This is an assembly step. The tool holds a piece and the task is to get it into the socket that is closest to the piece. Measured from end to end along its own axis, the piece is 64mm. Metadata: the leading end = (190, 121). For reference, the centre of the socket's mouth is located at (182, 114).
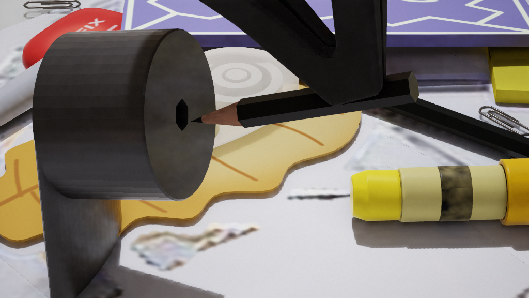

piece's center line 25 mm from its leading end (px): (273, 108)
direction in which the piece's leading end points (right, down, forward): [-0.90, 0.13, 0.43]
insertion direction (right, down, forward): [-0.93, -0.01, 0.37]
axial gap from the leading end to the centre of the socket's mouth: 3 mm
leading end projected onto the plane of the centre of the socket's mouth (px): (181, 121)
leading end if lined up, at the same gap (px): (191, 114)
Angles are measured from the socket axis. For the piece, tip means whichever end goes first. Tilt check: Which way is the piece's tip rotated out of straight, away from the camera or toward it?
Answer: The tip is rotated 4° away from the camera.
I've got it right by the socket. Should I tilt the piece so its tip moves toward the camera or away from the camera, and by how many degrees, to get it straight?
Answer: Tip toward the camera, 4°
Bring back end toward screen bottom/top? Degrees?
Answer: Toward screen bottom, 8°
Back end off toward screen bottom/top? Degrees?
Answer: Toward screen top, 8°
